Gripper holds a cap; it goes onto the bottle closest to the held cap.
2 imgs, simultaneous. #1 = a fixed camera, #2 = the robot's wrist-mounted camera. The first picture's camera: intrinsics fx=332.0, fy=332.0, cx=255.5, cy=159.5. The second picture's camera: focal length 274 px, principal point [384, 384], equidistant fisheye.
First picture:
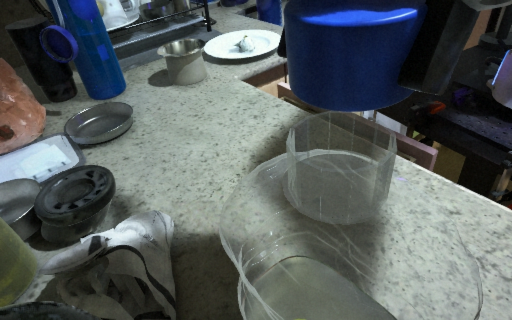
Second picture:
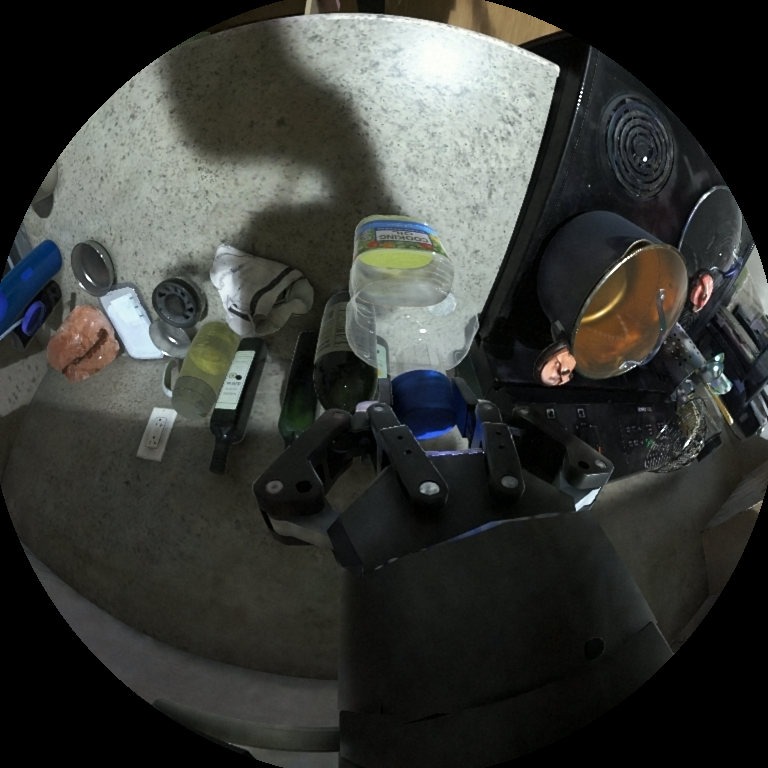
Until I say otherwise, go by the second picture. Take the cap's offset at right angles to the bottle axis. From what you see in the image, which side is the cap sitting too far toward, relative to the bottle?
The left
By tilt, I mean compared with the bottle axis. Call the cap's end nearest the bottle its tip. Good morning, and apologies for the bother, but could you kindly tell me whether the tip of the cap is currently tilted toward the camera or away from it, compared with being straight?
Toward
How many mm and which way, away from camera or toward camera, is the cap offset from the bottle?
13 mm toward the camera.
